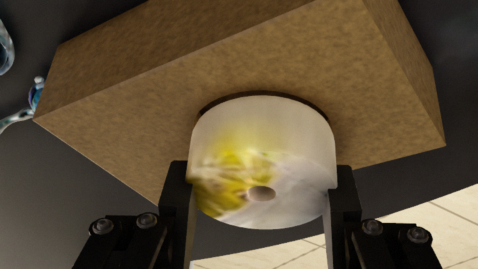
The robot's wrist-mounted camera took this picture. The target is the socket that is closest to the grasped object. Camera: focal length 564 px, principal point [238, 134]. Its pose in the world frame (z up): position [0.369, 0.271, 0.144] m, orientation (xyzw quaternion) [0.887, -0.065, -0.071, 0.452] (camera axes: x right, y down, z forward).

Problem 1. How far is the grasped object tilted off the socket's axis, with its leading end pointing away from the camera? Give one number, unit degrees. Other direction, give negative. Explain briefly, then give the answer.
If it were straight, the grasped object would be seen about 55° from end-on
It's seen about 53° from end-on
Its tail end leans 55 - 53 = 2° towards the camera, so its leading end points away from the camera
Answer: 2
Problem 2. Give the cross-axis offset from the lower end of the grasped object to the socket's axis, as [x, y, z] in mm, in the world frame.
[-0.8, -3.2, 0.0]
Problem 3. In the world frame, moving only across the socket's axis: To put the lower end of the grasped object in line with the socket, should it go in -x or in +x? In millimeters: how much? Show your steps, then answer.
Move right ≈ -0.2 mm, along [0.98, -0.18, 0.00]
Move away from the camera ≈ 3.3 mm, along [-0.18, -0.98, 0.00]
x: -0.2 × 0.98 + 3.3 × -0.18 = -0.8 mm
Answer: -x, 0.8 mm
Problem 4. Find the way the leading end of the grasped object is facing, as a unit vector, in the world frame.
[-0.02, -0.03, -1.00]
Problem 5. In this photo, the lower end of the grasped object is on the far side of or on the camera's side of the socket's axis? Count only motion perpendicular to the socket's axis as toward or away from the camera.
Camera's side
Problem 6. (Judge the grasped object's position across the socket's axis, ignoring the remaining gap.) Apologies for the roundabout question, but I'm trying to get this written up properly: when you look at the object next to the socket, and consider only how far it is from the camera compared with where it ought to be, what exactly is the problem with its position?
It's too close to the camera
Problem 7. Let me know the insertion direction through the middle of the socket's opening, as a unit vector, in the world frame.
[0.00, 0.00, -1.00]
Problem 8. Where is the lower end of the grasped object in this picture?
[262, 140]
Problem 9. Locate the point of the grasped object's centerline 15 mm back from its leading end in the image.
[261, 184]
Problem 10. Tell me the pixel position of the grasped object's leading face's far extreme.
[260, 179]
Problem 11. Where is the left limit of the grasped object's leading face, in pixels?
[192, 137]
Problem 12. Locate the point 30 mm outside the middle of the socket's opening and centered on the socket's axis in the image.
[257, 225]
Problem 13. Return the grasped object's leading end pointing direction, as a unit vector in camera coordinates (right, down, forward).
[0.05, -0.79, 0.61]
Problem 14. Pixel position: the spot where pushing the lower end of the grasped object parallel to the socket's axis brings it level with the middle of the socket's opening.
[263, 128]
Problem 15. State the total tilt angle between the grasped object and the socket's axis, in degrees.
2°
